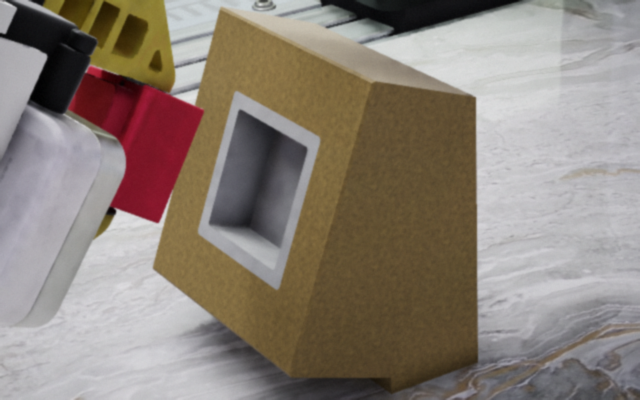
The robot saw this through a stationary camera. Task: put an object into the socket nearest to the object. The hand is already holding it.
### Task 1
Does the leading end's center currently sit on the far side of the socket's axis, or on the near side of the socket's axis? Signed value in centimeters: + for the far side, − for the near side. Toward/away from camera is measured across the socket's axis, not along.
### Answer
-0.02
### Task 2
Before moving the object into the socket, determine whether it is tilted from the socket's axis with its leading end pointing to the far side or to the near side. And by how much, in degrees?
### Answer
1 deg to the far side
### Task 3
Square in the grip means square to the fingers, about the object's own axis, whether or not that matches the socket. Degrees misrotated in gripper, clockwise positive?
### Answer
-6°
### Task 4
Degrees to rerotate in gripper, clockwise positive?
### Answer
+6°
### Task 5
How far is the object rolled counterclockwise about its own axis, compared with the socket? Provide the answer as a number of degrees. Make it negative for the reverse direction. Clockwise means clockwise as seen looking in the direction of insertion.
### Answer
7
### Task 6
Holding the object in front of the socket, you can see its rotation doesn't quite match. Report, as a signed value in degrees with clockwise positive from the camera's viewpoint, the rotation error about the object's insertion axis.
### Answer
-7 degrees
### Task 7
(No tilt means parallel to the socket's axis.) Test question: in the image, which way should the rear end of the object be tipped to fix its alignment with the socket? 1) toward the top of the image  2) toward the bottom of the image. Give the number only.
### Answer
2
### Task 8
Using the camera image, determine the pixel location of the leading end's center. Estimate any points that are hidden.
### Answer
(152, 154)
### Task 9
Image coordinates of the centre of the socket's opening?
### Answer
(256, 187)
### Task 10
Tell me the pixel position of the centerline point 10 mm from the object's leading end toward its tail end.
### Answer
(121, 142)
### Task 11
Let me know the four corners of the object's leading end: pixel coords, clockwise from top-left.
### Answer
(146, 89), (205, 110), (159, 224), (103, 196)
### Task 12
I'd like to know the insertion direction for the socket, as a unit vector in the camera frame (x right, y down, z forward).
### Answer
[0.78, 0.07, 0.62]
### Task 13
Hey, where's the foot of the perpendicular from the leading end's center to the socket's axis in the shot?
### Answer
(150, 177)
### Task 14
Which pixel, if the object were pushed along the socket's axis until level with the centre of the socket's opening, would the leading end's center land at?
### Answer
(258, 165)
